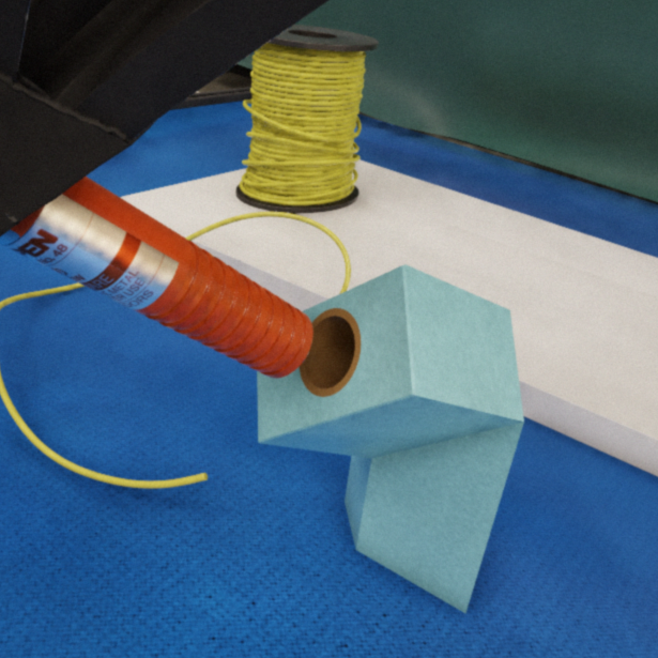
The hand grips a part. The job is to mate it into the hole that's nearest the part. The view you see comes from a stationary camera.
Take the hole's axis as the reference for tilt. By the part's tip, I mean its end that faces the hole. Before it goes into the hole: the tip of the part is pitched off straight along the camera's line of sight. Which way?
Away from the lens
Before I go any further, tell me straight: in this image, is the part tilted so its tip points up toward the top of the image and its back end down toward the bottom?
No
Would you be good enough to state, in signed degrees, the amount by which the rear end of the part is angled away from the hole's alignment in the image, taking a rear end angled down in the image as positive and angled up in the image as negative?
-11°
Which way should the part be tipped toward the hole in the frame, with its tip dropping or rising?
rising
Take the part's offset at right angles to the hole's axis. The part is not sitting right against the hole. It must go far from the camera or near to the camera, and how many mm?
Near to the camera, by 2.3 mm.
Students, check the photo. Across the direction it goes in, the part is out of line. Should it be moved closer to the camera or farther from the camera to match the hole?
Closer
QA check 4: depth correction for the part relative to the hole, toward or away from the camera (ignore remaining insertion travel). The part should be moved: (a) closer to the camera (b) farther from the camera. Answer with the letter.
a
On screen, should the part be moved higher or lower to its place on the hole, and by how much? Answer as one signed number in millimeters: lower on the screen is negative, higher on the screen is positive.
+1.0 mm
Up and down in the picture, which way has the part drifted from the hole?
Down
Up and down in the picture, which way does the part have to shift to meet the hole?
Up
